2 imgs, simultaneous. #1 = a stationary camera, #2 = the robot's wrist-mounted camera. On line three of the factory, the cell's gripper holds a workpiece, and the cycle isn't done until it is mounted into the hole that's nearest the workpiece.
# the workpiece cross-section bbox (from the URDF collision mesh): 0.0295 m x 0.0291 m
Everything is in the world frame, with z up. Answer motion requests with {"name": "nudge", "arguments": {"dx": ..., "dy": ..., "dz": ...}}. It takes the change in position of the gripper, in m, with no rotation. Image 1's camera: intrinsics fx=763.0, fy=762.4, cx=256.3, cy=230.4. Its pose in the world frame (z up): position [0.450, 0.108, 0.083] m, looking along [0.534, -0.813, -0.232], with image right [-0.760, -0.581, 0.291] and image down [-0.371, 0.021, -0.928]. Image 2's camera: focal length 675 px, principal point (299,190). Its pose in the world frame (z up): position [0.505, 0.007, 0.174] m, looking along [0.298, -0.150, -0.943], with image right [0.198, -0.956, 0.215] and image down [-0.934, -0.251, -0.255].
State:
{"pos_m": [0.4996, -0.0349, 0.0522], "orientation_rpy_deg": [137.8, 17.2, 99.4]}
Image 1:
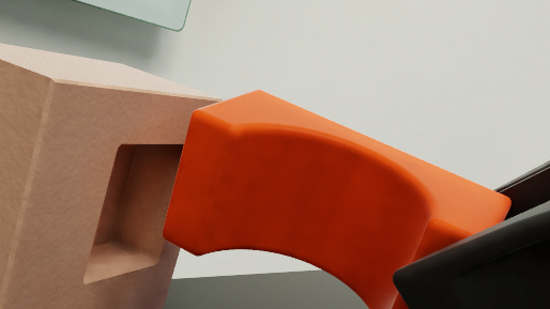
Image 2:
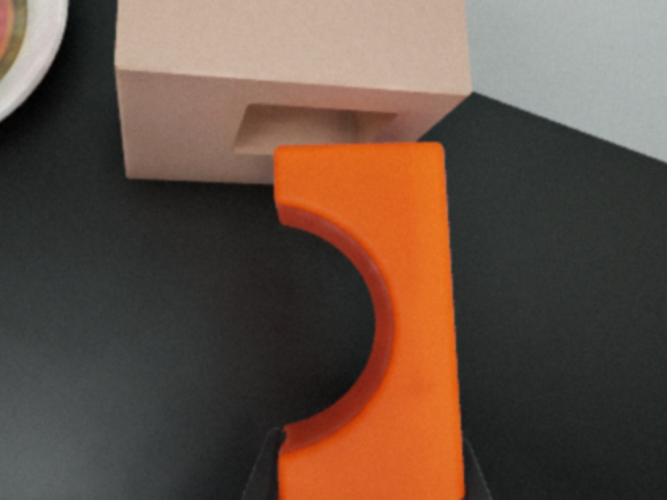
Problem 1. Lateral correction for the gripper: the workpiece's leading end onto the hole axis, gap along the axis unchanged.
{"name": "nudge", "arguments": {"dx": -0.0011, "dy": 0.0048, "dz": -0.0150}}
